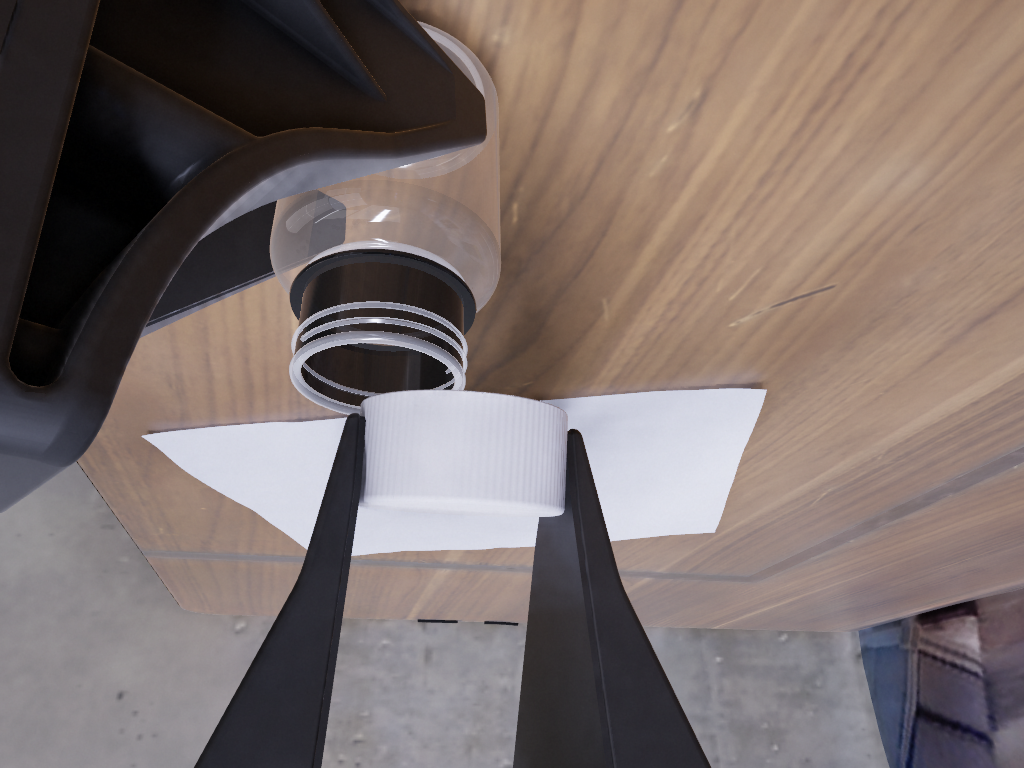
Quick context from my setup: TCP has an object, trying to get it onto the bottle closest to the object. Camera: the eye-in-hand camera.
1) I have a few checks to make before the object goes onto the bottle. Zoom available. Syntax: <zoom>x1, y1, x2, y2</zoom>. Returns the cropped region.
<zoom>210, 110, 770, 670</zoom>
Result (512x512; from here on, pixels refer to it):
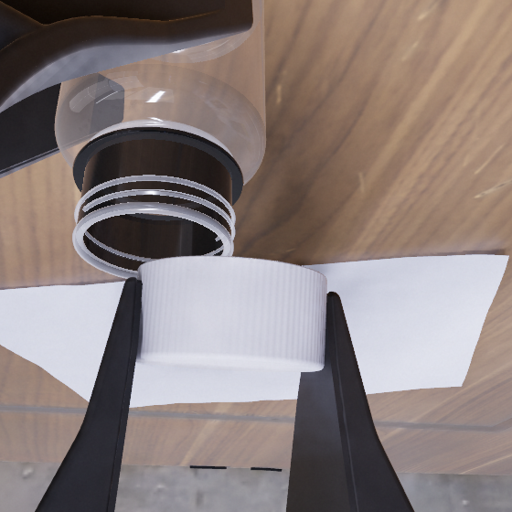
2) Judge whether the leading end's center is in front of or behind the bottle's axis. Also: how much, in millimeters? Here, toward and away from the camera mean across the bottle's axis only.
6.0 mm in front
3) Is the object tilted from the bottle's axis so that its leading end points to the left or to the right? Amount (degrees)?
2° right
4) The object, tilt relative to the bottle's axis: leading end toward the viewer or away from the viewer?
Toward
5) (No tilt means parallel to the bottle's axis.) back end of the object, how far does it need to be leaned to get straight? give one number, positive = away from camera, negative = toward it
-16°
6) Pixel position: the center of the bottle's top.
(153,251)
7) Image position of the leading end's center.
(230,272)
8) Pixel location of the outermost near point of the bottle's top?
(151,208)
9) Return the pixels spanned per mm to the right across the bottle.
4.9
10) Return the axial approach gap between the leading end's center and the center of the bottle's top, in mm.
7.1
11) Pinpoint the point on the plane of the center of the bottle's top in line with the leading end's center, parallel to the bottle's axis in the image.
(230,240)
